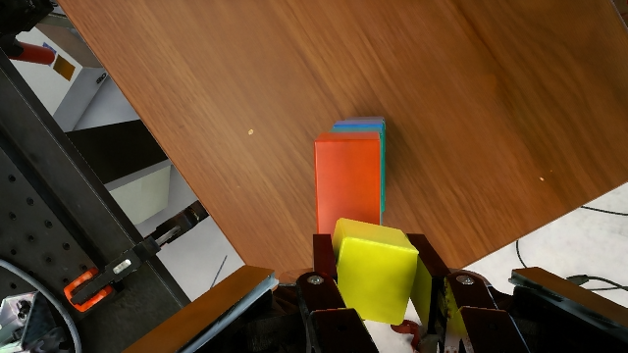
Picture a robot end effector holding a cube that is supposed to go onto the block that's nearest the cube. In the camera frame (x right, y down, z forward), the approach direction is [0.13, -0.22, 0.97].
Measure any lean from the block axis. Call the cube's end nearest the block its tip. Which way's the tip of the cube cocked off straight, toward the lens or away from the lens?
Away
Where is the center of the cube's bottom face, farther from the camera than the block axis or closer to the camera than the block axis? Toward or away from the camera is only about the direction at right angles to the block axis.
farther
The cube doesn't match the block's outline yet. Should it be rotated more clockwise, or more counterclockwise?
It should be rotated more counterclockwise.
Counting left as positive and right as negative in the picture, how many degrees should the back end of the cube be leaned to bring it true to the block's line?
9°
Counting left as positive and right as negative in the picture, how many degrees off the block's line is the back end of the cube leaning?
-9°
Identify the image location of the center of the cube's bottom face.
[362, 255]
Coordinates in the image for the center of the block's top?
[347, 205]
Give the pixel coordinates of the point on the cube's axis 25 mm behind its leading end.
[372, 277]
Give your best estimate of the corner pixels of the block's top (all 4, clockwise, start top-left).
[312, 140], [380, 138], [381, 268], [317, 266]
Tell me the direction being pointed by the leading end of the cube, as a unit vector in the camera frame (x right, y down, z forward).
[-0.02, -0.14, 0.99]
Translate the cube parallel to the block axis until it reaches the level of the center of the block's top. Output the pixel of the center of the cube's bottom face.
[363, 242]
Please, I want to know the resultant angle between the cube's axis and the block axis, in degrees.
10°
